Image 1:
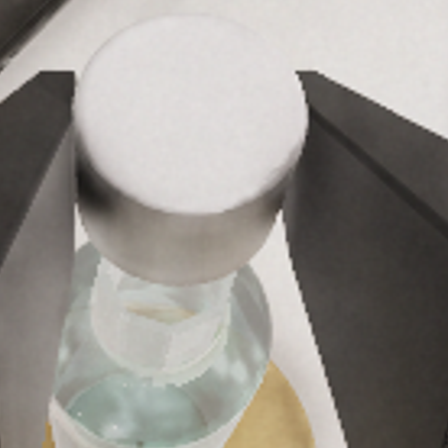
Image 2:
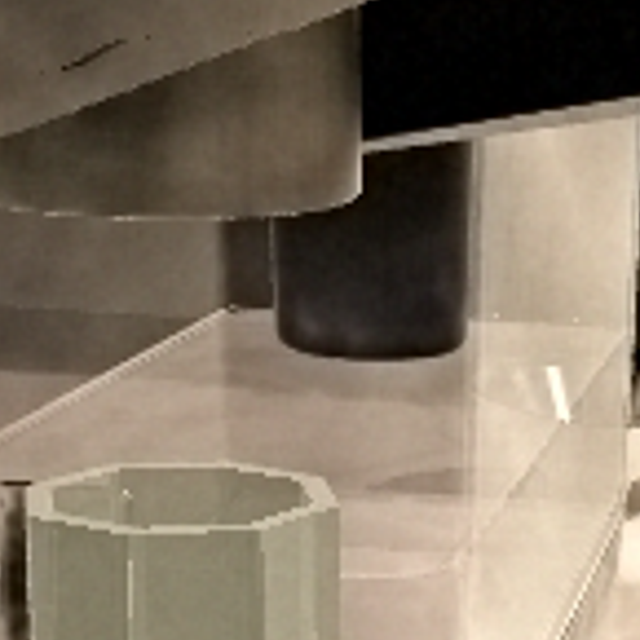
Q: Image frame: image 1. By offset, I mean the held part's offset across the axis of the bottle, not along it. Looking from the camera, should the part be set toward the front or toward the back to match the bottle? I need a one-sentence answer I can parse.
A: It should be set toward the front.
